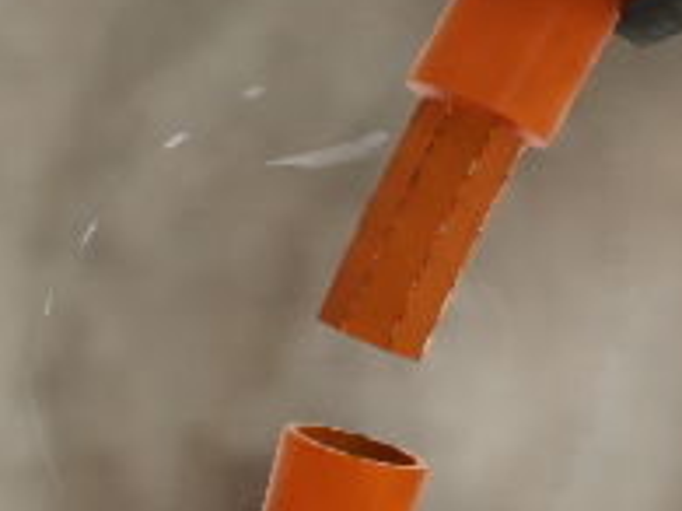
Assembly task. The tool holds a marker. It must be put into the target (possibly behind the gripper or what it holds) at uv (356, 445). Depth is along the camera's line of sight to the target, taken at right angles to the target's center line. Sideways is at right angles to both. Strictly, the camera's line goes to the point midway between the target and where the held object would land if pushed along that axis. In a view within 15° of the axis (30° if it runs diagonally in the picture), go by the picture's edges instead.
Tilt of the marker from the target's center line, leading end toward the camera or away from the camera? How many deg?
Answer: 1° toward
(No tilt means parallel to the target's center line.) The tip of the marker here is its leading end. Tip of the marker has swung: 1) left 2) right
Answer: 1
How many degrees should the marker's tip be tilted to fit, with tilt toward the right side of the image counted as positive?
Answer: 5°
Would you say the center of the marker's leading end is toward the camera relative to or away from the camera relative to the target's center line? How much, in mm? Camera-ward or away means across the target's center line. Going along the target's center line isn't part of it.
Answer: Unclear from this view: probably between 5 mm toward and 6 mm away. I'd look again from closer, or from another side.
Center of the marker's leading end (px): [369, 340]
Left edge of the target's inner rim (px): [295, 427]
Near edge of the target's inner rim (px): [354, 455]
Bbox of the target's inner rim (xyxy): [295, 425, 417, 466]
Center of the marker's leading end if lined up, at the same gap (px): [389, 345]
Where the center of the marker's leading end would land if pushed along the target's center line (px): [336, 441]
